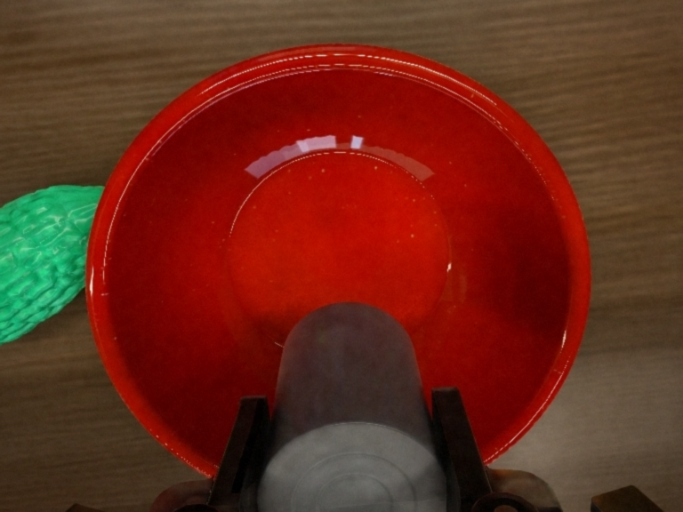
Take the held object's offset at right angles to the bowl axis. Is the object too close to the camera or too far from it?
Too far
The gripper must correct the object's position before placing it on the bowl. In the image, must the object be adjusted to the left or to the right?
To the left
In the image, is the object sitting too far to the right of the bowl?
Yes
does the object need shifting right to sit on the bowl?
no
